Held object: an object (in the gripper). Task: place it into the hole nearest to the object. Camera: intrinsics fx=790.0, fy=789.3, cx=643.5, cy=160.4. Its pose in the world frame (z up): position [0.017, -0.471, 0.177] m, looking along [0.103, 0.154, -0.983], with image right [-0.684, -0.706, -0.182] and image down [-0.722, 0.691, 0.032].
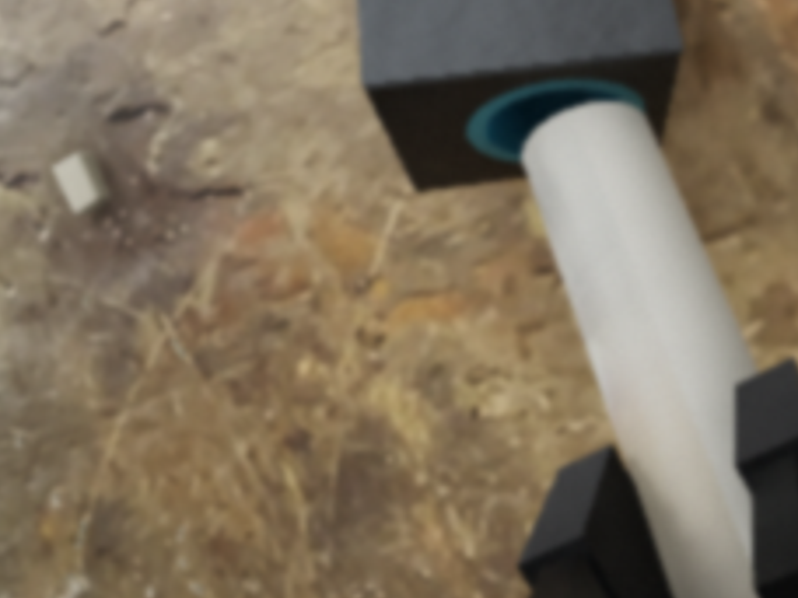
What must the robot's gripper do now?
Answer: Swing the object's rear end 10° left and 8° to the far side, pivoting on its leading end. Move the object 4 mm left and 3 mm to the far side. Then slide it straight in.
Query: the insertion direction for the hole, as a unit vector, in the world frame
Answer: [0.81, -0.44, -0.38]
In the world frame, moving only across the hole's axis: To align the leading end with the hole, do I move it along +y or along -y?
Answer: +y
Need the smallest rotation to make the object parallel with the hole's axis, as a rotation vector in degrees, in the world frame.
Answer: [-6, -2, -11]
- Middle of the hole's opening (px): [557, 124]
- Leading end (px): [585, 141]
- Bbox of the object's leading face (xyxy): [522, 99, 646, 178]
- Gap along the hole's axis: 5 mm
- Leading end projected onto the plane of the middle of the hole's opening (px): [580, 110]
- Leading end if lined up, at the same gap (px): [562, 154]
